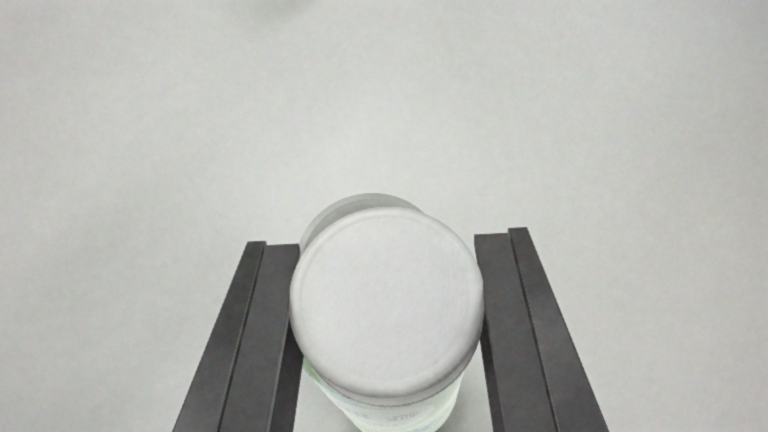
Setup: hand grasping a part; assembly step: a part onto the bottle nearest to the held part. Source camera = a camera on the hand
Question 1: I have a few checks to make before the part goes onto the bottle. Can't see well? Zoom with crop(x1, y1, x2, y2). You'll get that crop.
crop(180, 62, 550, 432)
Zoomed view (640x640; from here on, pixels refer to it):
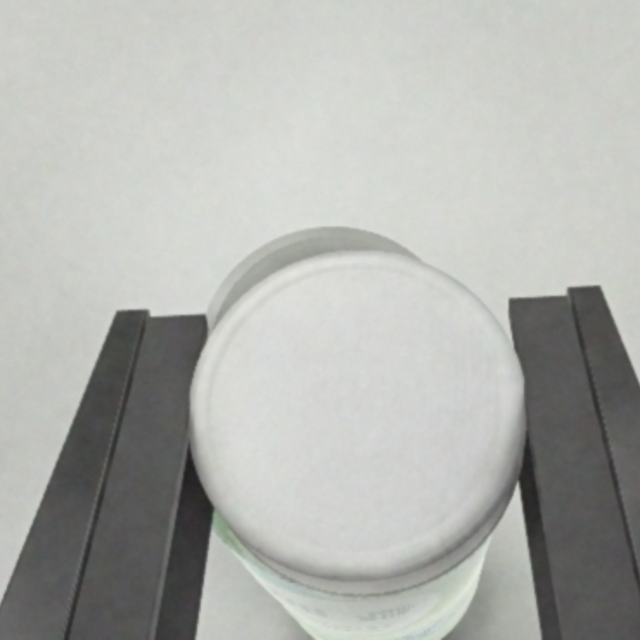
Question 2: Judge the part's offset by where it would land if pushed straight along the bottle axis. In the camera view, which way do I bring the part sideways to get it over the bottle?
To the left
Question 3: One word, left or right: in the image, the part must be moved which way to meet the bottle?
left
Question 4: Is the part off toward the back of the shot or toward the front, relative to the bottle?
Toward the front
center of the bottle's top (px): (328, 344)
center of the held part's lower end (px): (362, 430)
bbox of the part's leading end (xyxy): [203, 283, 523, 596]
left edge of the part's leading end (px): (205, 466)
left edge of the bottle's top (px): (198, 373)
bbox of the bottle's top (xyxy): [198, 225, 459, 474]
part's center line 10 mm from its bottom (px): (357, 409)
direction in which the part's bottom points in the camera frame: [0.07, 0.39, 0.92]
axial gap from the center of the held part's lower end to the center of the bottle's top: 2 mm
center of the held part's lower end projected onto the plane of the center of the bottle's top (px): (362, 434)
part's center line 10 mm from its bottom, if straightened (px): (357, 408)
